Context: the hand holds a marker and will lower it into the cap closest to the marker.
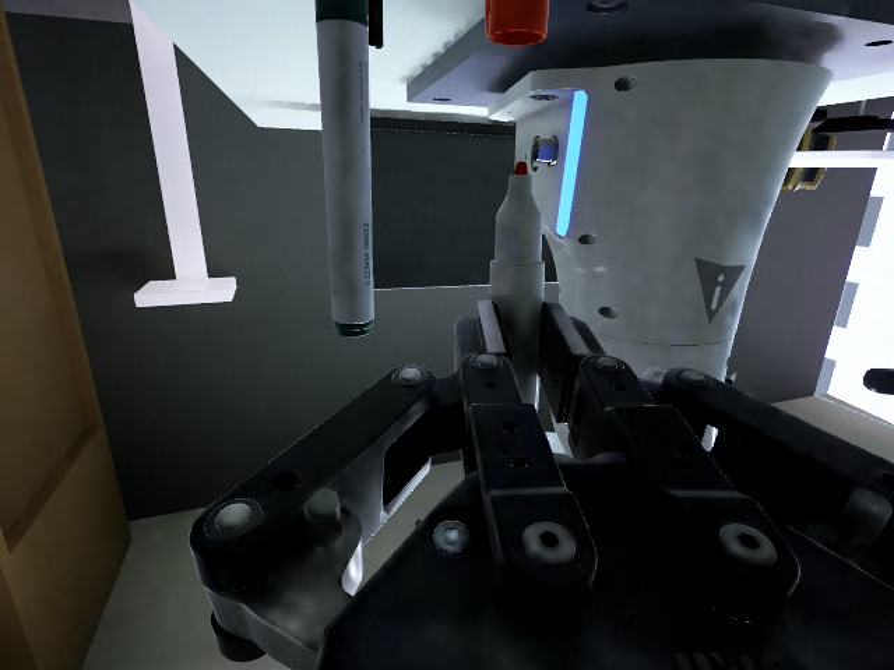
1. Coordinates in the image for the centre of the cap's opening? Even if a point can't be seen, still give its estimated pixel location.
(517,37)
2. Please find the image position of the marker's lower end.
(521,161)
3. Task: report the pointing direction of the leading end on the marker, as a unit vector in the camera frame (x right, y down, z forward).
[0.01, -0.97, -0.24]
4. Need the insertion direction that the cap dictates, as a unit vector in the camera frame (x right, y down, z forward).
[0.01, -0.95, -0.31]
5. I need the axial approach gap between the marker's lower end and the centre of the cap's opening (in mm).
34.0 mm
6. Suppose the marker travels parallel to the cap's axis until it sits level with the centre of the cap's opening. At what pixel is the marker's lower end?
(529,32)
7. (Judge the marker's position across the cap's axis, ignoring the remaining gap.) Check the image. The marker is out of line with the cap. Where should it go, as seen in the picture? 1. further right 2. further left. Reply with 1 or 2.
2
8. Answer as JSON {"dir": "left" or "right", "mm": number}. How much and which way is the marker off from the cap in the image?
{"dir": "right", "mm": 3.3}
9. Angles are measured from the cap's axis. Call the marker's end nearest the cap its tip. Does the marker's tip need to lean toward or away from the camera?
It needs to lean toward the camera.
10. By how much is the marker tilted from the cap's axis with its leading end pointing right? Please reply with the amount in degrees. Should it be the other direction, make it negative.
-1
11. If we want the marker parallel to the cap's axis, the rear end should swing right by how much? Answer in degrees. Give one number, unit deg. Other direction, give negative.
-1
